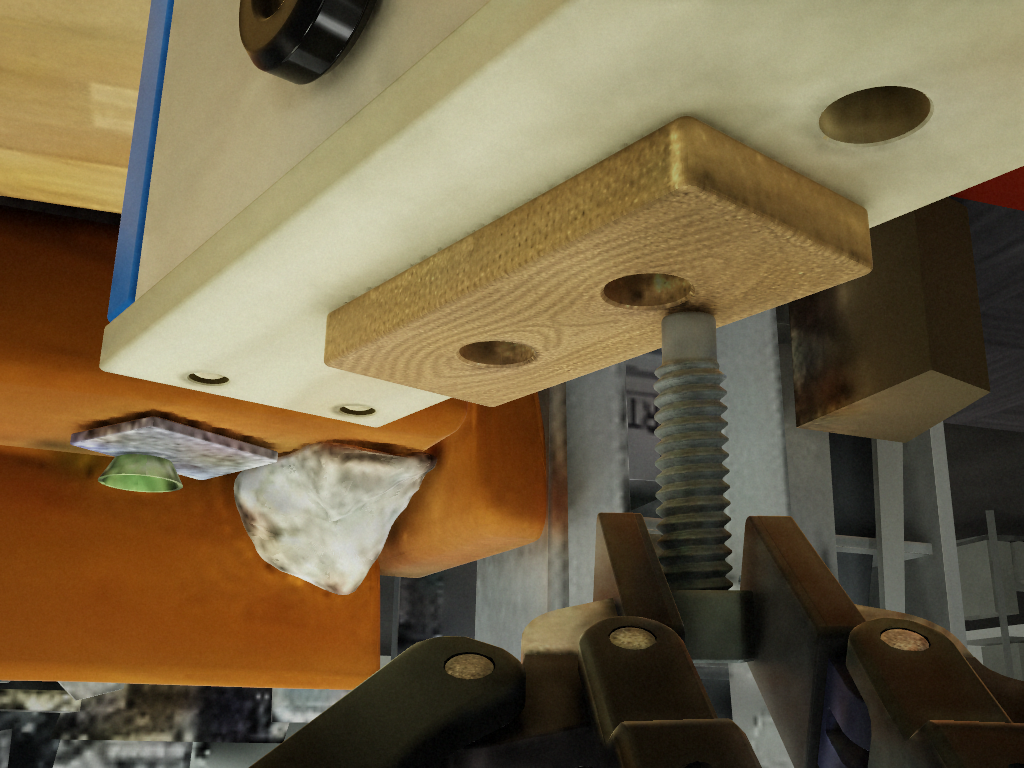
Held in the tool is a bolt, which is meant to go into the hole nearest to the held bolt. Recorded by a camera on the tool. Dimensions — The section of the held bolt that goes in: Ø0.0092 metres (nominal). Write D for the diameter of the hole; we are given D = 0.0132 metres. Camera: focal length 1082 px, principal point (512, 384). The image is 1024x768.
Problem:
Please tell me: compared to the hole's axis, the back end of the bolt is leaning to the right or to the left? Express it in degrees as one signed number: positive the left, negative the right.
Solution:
1
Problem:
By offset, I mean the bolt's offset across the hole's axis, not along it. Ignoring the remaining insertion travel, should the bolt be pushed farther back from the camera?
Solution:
No.
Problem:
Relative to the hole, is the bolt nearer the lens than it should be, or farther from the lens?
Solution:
Farther
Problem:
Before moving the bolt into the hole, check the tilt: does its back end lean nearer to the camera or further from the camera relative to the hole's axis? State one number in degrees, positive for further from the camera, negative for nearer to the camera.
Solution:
7
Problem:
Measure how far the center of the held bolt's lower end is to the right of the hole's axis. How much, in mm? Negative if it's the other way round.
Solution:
6.1
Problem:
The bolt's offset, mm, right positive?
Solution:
6.1 mm
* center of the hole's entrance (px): (647, 292)
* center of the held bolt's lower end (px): (688, 317)
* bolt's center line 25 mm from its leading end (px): (692, 476)
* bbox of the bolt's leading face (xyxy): [661, 310, 715, 323]
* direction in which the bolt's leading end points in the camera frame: [0.01, -0.98, 0.19]
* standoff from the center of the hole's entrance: 0.7 mm
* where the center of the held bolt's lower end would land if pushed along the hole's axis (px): (688, 312)
